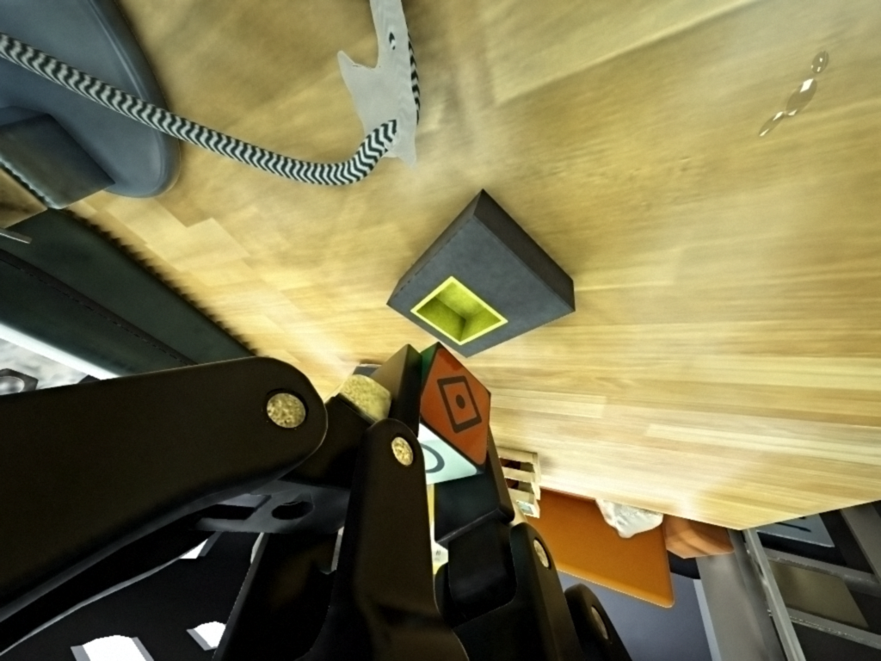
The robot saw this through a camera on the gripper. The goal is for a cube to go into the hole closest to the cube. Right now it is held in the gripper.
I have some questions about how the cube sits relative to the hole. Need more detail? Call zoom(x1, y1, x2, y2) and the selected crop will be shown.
zoom(300, 200, 600, 500)
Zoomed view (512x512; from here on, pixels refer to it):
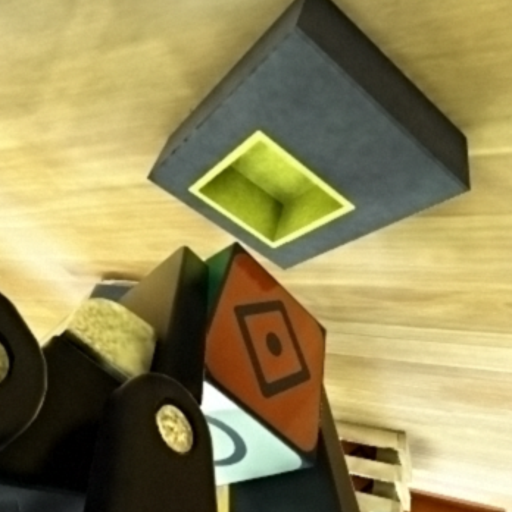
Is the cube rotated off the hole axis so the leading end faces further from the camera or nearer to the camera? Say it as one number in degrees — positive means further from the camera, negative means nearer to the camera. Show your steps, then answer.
If it were straight, the cube would be seen about 65° from end-on
It's seen about 49° from end-on
Its rear end leans 65 - 49 = 16° nearer to the camera, so its leading end points further from the camera
So: 16
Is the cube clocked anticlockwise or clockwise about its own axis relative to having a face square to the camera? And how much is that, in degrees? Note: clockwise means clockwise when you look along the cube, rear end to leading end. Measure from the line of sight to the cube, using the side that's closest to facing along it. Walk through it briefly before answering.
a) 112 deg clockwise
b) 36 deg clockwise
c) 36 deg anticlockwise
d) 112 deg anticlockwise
Across its leading end, its midline runs from (187, 270) to (275, 350)
Square to the camera, that would run from (171, 293) to (297, 331)
So it's rolled about 36° clockwise
So: b
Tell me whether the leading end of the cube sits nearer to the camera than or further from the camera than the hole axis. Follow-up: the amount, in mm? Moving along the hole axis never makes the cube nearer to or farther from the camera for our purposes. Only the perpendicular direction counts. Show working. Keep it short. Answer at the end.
Leading end at (233, 312), hole at (267, 198)
Gap along the axis ≈ 43.2 mm
Pushed straight in, it lands at (275, 175)
Its miss has a component of 23.8 px nearer to the camera
Scale that way ≈ 2.3 px/mm
Offset = 23.8 / 2.3 = 10.3 mm
So: 10.3 mm nearer
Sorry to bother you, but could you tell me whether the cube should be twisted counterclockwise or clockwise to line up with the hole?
Counterclockwise
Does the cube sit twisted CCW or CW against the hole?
It sits twisted 6° CW.
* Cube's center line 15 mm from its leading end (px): (216, 368)
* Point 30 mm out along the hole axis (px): (241, 282)
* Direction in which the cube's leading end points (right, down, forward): [0.21, -0.58, 0.79]
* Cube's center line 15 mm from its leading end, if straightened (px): (213, 377)
